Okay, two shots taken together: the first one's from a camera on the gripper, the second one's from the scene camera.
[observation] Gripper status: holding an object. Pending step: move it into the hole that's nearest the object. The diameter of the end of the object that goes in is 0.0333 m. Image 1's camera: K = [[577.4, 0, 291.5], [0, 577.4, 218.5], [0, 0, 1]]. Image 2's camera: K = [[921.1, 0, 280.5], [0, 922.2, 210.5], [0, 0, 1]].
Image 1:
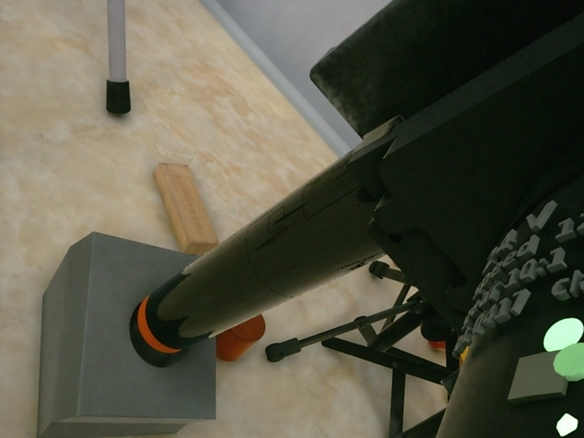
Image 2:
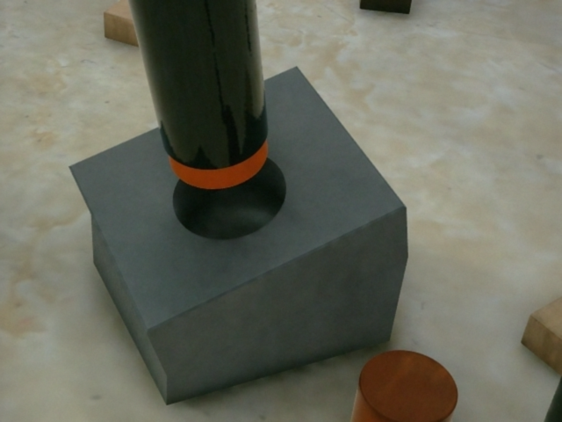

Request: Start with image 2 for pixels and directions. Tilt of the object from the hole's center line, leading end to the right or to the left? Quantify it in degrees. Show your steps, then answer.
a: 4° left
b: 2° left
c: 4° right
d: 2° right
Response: Leading end at (219, 155)
50 mm back along its center line: (197, 25)
If it were straight, that would be at (186, 35)
The difference has a component of 13.6 px to the right
At about 3.62 px/mm, that's 13.6 / 3.62 = 3.8 mm
Its tail end leans asin(3.8 / 50) = 4° that way, so its leading end points to the left
Answer: a
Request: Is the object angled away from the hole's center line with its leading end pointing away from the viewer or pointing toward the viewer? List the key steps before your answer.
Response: If it were straight, the object would be seen about 43° from end-on
It's seen about 47° from end-on
Its tail end leans 47 - 43 = 4° away from the viewer, so its leading end points toward the viewer
Answer: toward
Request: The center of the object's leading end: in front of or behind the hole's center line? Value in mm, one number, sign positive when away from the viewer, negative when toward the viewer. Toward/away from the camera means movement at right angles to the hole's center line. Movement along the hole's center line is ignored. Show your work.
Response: Image 2: leading end at (219, 155), hole at (229, 192)
Image 1: leading end at (165, 322), hole at (162, 330)
Let g be the gap along the axis, d the offset away from image 2's camera, and s the offset to the right in image 2
s ≈ 0.0 mm
In image 2 it looks 12.2 mm out along the axis: 0.65 g + 0.76 d = 12.2
In image 1 it looks 2.9 mm out along the axis: 0.56 g - 0.67 d + 0.49 s = 2.9
Solving: g = 12.1 mm, d = 5.7 mm
Answer: 5.7
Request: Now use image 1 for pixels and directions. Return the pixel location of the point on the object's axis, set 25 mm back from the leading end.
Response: (192, 306)
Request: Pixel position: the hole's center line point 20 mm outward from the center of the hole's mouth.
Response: (184, 322)
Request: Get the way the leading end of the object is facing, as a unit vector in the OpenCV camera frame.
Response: [-0.64, 0.41, 0.65]
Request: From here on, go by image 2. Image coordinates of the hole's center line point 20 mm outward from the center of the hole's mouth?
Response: (217, 152)
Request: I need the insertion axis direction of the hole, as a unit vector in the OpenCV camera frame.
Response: [0.13, 0.61, 0.78]
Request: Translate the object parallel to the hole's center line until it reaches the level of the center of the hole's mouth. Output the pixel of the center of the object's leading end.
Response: (225, 180)
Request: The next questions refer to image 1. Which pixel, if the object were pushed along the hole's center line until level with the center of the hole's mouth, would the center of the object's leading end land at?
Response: (152, 326)
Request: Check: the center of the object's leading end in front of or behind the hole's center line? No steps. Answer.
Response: in front
